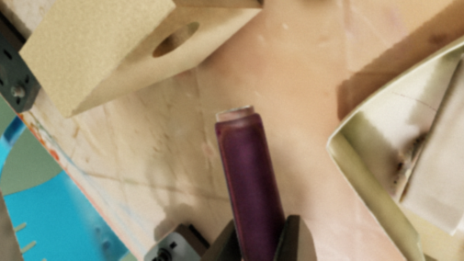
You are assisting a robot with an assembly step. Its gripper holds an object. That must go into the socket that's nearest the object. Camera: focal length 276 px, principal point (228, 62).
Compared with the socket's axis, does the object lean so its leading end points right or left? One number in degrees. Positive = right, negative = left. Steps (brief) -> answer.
Leading end at (234, 109)
50 mm back along its center line: (263, 234)
If it were straight, that would be at (310, 210)
The difference has a component of 52.5 px left
At about 2.55 px/mm, that's 52.5 / 2.55 = 20.6 mm
Its back end leans asin(20.6 / 50) = 24° that way, so its leading end points right
So: 24
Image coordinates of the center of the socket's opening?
(176, 40)
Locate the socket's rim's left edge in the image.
(153, 57)
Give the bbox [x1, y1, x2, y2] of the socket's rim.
[152, 21, 199, 57]
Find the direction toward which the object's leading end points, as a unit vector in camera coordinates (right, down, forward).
[-0.22, -0.97, 0.10]
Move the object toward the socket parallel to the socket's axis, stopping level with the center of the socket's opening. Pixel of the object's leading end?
(180, 37)
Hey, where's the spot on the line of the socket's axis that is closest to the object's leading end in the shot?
(230, 112)
